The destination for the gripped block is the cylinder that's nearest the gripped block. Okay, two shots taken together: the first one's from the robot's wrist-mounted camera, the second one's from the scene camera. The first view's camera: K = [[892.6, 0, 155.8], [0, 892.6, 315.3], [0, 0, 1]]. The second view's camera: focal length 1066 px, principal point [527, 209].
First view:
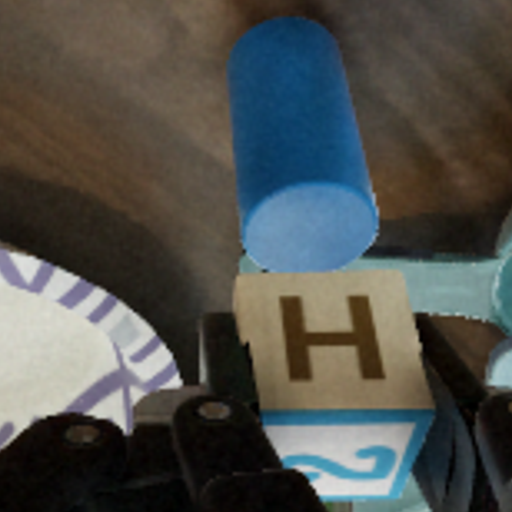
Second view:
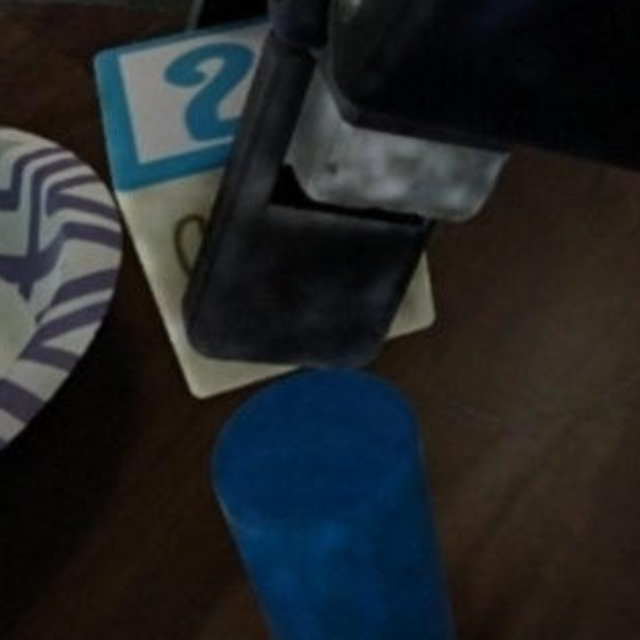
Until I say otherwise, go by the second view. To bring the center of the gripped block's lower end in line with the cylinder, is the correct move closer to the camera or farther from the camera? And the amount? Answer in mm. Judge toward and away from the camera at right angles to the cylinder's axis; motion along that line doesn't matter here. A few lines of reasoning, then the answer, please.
The second view: leading end at [293, 286], cylinder at [314, 441]
The first view: leading end at [309, 319], cylinder at [309, 233]
Let g be the gap along the axis, d the offset away from the second view's camera, and s the offset to the right in the second view
s ≈ 2.6 mm
In the second view it looks 19.5 mm out along the axis: 0.66 g + 0.75 d - 0.01 s = 19.5
In the first view it looks 16.2 mm out along the axis: 0.72 g - 0.17 d - 0.67 s = 16.2
Solving: g = 25.7 mm, d = 3.4 mm
Answer: Closer, 3.4 mm

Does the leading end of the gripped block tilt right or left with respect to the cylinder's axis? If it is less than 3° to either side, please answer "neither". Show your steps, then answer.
Leading end at [293, 286]
30 mm back along its center line: [238, 88]
If it were straight, that would be at [241, 87]
The difference has a component of 3.3 px left
At about 9.26 px/mm, that's 3.3 / 9.26 = 0.4 mm
Its tail end leans asin(0.4 / 30) = 1° that way, so its leading end points right
Answer: neither

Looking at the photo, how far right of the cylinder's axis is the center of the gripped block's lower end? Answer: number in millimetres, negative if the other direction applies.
+2.6

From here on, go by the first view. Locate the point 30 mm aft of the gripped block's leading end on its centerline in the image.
[329, 457]

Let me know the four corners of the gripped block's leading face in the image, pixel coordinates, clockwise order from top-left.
[233, 270], [403, 266], [375, 362], [227, 365]

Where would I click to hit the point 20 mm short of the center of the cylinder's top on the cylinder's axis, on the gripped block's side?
[320, 305]

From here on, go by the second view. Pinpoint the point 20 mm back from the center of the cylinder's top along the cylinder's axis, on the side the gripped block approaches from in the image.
[286, 340]

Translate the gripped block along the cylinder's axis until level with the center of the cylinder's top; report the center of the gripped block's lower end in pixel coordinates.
[328, 418]

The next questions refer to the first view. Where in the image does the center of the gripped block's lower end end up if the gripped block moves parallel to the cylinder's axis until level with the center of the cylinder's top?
[295, 224]

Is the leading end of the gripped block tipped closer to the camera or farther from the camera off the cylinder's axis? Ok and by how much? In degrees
Closer, 1°
